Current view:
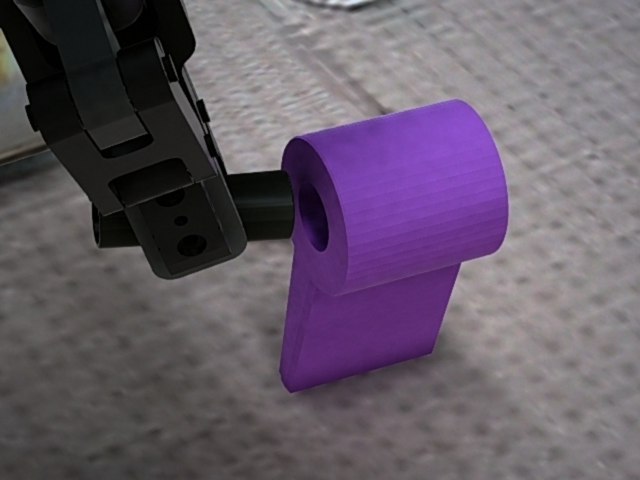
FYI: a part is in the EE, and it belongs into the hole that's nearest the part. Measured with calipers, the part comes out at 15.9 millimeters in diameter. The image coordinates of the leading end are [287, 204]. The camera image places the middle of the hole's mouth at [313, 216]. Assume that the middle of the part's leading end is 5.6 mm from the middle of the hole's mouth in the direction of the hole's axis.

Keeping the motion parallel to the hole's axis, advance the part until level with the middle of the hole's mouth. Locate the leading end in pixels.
[309, 198]
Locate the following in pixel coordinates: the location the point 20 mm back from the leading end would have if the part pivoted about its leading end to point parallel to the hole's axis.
[205, 224]
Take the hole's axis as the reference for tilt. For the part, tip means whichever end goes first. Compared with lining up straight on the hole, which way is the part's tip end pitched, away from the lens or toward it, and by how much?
Toward the lens, 7°
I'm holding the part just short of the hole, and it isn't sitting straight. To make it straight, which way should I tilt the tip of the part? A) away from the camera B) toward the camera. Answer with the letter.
A
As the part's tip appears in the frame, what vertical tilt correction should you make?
Tip tilted up
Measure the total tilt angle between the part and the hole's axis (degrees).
12
